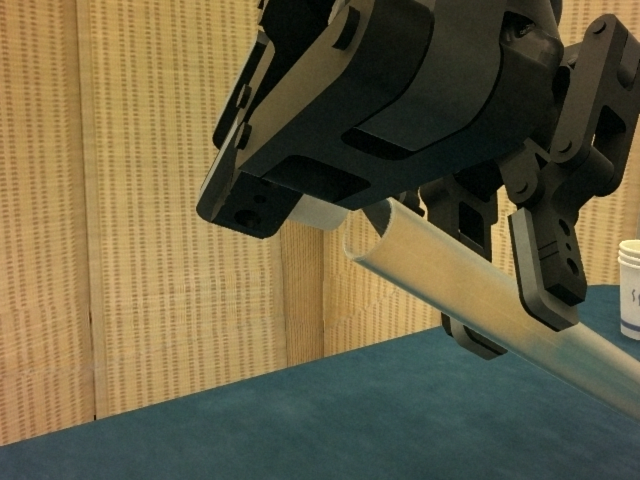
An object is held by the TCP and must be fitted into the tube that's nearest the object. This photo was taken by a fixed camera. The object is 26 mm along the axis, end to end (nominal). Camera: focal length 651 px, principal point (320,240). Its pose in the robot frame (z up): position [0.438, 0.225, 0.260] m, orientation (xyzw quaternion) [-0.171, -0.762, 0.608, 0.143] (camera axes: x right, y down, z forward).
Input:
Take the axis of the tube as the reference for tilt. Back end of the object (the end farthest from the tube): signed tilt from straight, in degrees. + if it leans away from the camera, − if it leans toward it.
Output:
6°
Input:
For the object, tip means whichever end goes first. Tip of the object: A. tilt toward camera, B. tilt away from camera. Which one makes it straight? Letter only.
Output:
B
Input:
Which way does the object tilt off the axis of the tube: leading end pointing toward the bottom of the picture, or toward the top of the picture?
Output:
up
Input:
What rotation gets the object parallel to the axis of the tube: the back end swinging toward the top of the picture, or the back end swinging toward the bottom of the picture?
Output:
up
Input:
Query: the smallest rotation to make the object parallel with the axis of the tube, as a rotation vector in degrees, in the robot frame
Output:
[-4, -6, 6]
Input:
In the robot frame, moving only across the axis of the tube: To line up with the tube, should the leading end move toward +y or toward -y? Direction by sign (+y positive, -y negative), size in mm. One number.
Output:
8.8
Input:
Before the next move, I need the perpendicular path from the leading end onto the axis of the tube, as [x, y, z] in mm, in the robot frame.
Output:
[0.7, 8.8, -1.2]
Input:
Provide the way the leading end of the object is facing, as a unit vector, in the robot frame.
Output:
[-0.90, 0.12, -0.42]
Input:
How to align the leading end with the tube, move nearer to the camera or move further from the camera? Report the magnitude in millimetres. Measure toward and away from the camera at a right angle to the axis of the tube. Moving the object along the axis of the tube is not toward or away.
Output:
nearer, 8.9 mm
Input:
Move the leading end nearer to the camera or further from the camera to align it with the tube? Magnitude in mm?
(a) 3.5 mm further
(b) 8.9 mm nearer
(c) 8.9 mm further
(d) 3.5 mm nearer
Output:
b
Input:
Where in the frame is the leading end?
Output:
(340,207)
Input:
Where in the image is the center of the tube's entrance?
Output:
(366,225)
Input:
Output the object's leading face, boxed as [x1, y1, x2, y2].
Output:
[326, 183, 354, 232]
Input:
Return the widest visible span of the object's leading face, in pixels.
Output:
53 px
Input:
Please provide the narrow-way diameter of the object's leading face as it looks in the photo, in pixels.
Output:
20 px
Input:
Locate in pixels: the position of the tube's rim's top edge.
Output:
(383,197)
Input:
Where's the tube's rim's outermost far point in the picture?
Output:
(352,216)
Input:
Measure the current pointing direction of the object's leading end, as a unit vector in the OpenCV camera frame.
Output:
[0.86, 0.36, 0.37]
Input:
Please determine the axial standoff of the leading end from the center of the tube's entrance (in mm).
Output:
5.2 mm
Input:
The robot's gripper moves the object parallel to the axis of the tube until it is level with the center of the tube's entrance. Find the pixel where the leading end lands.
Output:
(353,215)
